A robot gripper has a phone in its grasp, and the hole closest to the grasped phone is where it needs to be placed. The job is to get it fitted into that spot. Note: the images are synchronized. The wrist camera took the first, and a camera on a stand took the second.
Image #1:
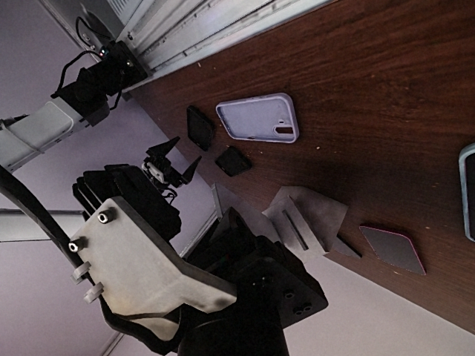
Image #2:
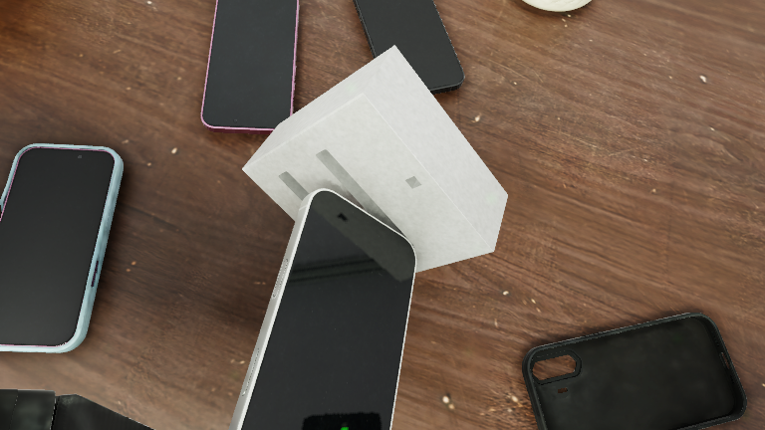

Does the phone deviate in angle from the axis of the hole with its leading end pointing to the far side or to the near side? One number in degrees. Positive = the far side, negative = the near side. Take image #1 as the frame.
-8
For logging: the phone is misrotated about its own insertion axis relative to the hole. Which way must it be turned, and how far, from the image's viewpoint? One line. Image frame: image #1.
clockwise 4 degrees
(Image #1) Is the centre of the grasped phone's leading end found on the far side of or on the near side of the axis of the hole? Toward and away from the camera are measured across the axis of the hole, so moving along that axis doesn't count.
far side
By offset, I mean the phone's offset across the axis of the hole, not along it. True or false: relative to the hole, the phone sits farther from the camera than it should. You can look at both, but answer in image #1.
True
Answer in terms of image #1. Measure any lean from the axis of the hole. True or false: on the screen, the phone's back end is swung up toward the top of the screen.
True
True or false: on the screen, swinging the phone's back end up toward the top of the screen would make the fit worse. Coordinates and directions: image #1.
True
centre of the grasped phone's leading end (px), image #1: (275, 235)
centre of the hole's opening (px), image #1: (278, 237)
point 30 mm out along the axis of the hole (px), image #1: (271, 236)
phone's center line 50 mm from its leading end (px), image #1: (260, 225)
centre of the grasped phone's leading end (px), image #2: (367, 216)
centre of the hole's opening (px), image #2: (366, 202)
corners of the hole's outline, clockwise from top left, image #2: (314, 154), (325, 148), (414, 245), (402, 249)
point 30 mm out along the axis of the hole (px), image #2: (345, 243)
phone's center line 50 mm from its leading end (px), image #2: (346, 305)
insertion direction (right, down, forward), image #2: [0.33, -0.68, 0.65]
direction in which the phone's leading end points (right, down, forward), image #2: [0.17, -0.82, 0.55]
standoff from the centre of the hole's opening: 7 mm
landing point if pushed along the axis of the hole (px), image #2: (371, 207)
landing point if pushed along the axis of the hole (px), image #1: (277, 235)
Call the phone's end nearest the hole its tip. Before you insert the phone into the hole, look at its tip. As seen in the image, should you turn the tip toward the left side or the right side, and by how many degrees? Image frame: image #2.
The right side, 12 degrees
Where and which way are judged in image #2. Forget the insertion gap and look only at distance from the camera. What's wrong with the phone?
Too far from the camera.
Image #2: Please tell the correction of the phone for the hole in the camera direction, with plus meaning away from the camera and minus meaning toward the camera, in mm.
-2 mm
